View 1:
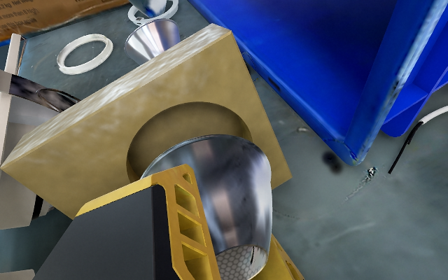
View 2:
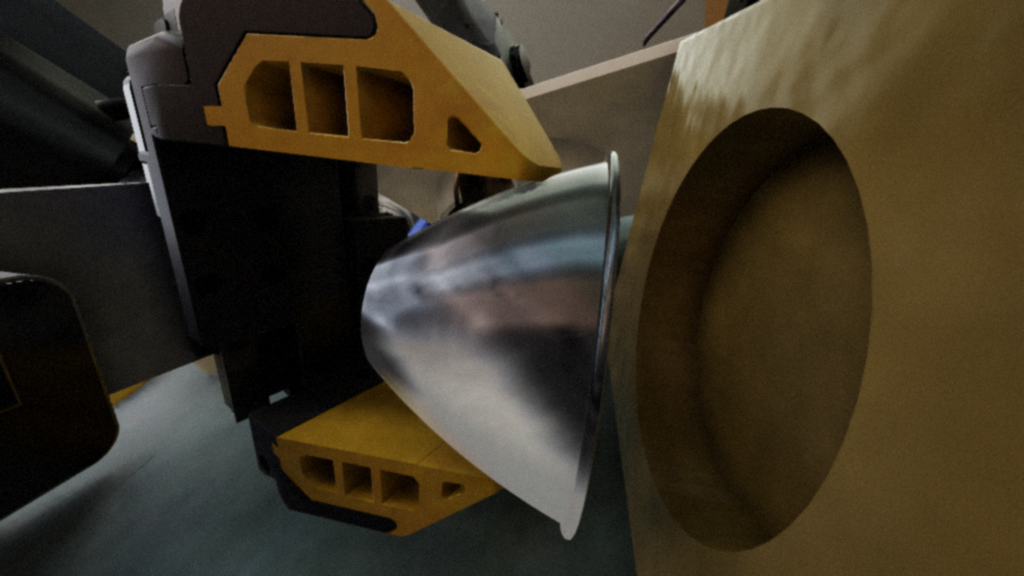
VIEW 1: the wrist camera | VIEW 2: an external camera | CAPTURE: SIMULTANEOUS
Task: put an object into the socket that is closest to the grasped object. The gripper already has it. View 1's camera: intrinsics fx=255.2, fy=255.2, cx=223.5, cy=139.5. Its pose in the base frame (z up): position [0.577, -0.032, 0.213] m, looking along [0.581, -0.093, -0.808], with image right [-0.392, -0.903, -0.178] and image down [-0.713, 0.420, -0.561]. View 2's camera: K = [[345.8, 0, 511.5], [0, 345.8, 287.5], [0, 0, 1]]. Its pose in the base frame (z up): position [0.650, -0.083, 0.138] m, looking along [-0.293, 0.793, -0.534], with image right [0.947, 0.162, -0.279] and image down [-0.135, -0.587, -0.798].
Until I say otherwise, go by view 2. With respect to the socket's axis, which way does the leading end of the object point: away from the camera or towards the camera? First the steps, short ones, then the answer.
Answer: Leading end at (587,333)
30 mm back along its center line: (459,315)
If it were straight, that would be at (456,313)
The difference has a component of 2.1 px away from the camera
At about 1.02 px/mm, that's 2.1 / 1.02 = 2.1 mm
Its back end leans asin(2.1 / 30) = 4° that way, so its leading end points towards the camera
Answer: towards
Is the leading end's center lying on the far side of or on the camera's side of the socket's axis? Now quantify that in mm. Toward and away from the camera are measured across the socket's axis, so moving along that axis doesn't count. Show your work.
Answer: View 2: leading end at (587,333), socket at (692,318)
View 1: leading end at (207,192), socket at (194,162)
Let g be the gap along the axis, d the offset away from view 2's camera, and s the offset downward in view 2
s ≈ 6.5 mm
In view 2 it looks 20.0 mm out along the axis: 0.92 g + 0.38 d - 0.02 s = 20.0
In view 1 it looks 0.8 mm across the axis (right is positive): -0.71 d + 0.71 s = 0.8
Solving: g = 19.7 mm, d = 5.4 mm
Answer: 5.4 mm to the far side
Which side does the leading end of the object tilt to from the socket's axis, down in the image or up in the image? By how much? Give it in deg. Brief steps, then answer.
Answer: Leading end at (587,333)
30 mm back along its center line: (459,315)
If it were straight, that would be at (456,313)
The difference has a component of 2.2 px down in the image
At about 4.3 px/mm, that's 2.2 / 4.3 = 0.5 mm
Its back end leans asin(0.5 / 30) = 1° that way, so its leading end points up in the image
Answer: 1 degree up
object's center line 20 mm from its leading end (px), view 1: (217,220)
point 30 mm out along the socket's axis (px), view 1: (207,194)
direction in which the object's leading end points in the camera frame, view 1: [-0.29, -0.54, 0.79]
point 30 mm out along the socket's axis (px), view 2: (545,297)
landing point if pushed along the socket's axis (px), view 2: (678,348)
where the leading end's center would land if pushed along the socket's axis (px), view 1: (199,171)
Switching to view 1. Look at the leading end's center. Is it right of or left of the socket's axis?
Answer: right
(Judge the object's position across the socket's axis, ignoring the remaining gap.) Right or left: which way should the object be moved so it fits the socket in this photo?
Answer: left
